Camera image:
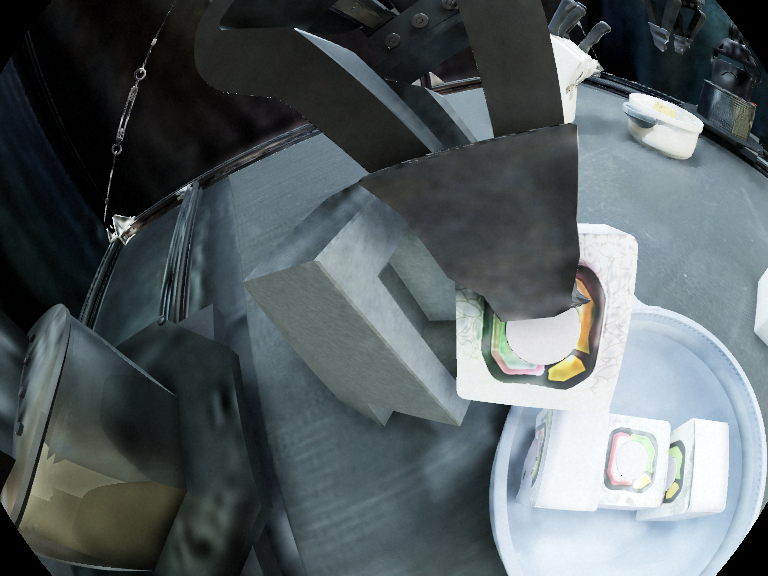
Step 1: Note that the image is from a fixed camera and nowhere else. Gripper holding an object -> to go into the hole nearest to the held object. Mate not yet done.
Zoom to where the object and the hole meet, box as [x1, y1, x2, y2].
[380, 120, 750, 490]
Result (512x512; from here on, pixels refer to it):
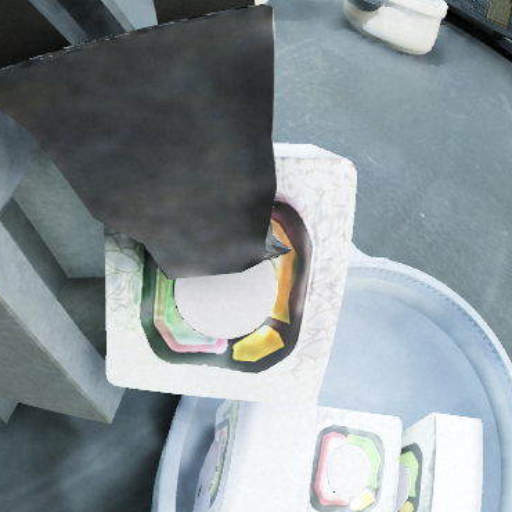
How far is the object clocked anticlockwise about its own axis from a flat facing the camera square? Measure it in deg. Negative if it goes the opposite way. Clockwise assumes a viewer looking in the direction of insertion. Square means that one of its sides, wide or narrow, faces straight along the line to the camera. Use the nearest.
+20.3
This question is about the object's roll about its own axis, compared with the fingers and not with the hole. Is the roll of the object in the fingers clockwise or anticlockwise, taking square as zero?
clockwise
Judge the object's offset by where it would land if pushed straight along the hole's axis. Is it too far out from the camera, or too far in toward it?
Too far out from the camera, 0.9 mm.
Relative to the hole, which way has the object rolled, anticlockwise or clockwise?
clockwise
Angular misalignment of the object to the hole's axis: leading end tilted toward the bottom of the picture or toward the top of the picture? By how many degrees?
6.1 degrees up
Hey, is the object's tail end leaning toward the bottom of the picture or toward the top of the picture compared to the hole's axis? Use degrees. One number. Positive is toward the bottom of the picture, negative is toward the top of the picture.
+6.1
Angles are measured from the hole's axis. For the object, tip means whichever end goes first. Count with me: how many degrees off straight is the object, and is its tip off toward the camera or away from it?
16.9 degrees, toward the camera.
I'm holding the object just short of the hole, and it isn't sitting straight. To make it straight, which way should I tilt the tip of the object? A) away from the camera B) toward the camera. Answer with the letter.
A
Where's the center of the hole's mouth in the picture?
(88, 252)
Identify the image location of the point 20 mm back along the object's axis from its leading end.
(233, 265)
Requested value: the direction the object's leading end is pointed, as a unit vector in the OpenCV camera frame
[-0.88, -0.03, 0.48]
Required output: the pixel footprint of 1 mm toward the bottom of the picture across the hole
5.4
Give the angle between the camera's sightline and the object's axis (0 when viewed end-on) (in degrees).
77.5
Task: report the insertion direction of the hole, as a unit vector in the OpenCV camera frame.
[-0.70, 0.08, 0.71]
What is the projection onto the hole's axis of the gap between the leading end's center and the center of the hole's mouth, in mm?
6.4
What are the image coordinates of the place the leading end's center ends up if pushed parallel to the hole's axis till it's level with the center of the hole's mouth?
(91, 260)
